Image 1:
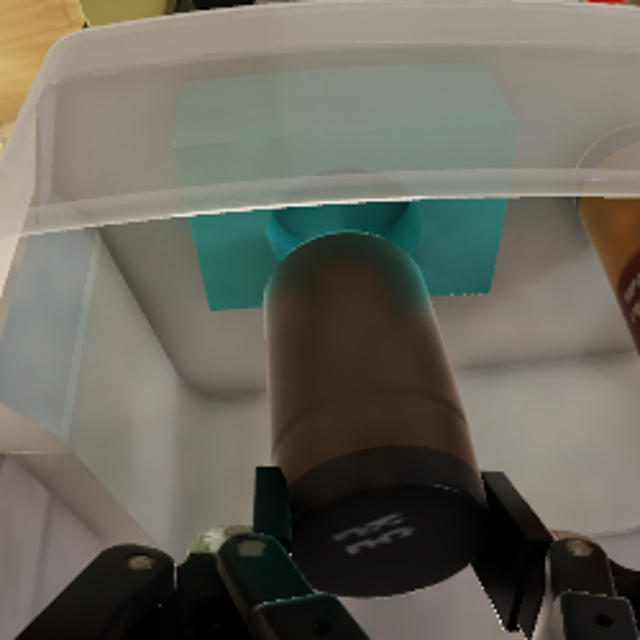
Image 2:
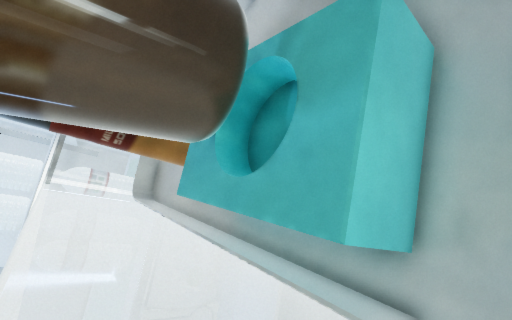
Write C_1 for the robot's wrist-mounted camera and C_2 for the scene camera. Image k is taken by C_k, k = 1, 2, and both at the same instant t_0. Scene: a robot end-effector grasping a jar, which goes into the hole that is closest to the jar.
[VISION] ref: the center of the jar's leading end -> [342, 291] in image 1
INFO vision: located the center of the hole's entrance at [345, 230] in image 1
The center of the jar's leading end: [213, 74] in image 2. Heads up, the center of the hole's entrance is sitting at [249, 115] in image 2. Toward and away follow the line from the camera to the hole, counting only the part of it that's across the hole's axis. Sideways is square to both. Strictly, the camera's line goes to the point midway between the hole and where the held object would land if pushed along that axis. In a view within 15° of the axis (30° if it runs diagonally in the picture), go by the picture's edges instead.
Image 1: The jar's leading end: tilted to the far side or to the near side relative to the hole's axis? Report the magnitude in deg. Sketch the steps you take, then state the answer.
If it were straight, the jar would be seen about 47° from end-on
It's seen about 38° from end-on
Its back end leans 47 - 38 = 9° to the near side, so its leading end points to the far side
So: 9° to the far side

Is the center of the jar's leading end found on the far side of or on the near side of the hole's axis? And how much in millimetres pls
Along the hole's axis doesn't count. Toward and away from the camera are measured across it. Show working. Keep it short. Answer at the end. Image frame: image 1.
Image 1: leading end at [342, 291], hole at [345, 230]
Image 2: leading end at [213, 74], hole at [249, 115]
Let g be the gap along the axis, d the offset away from image 1's camera, and s the offset to the right in image 1
s ≈ -3.4 mm
In image 1 it looks 18.3 mm out along the axis: 0.67 g + 0.74 d + 0.01 s = 18.3
In image 2 it looks -7.4 mm across the axis (down is positive): -0.89 d + 0.45 s = -7.4
Solving: g = 20.1 mm, d = 6.6 mm
So: 6.6 mm to the far side

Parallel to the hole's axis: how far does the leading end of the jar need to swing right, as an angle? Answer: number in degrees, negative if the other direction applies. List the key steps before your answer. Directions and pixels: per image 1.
Leading end at [342, 291]
50 mm back along its center line: [364, 410]
If it were straight, that would be at [358, 429]
The difference has a component of 7.9 px right
At about 3.83 px/mm, that's 7.9 / 3.83 = 2.1 mm
Its back end leans asin(2.1 / 50) = 2° that way, so its leading end points left
So: 2
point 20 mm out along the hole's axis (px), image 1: [352, 275]
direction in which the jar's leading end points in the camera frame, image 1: [0.01, -0.74, 0.68]
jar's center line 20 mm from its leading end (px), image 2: [153, 54]
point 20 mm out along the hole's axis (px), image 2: [205, 94]
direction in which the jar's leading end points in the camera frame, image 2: [0.80, 0.11, 0.59]
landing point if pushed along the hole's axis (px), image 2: [257, 98]
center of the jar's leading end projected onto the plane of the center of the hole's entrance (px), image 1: [337, 246]
